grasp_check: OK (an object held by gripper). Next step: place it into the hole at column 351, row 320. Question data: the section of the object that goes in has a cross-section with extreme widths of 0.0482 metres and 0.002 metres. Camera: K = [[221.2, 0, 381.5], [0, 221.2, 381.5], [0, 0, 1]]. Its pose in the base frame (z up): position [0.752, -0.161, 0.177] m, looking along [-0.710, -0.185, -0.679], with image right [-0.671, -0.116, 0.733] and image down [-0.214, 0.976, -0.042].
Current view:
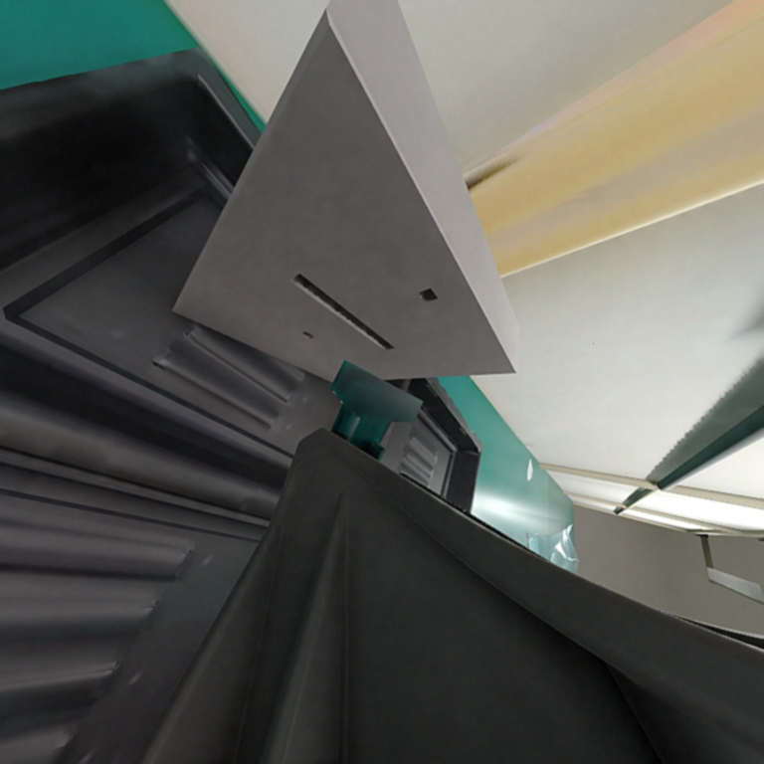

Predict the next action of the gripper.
Swing the object's back end 12° to the right and 18° nearer to the camera, pivoting on its leading end. Turn it 6° clockwise, as seen from its back end. Shift the object 22.1 mm to the left and 6.1 mm nearer to the camera. Then slide it straight in.
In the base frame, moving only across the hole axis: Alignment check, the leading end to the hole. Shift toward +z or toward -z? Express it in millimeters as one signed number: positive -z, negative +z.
9.6
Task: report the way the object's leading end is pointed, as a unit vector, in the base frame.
[-0.09, -0.93, 0.37]
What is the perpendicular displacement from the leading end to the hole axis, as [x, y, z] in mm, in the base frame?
[20.6, -2.9, -9.6]
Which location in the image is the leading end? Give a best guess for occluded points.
(390, 382)
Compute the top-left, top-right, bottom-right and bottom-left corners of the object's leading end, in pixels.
(344, 359), (346, 360), (424, 398), (421, 397)
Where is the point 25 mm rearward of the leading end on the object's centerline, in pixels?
(364, 434)
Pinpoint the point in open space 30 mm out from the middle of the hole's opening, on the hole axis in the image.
(332, 387)
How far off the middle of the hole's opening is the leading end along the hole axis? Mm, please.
20.3 mm
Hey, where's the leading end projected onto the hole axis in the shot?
(338, 364)
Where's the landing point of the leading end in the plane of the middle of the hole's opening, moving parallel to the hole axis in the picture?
(399, 340)
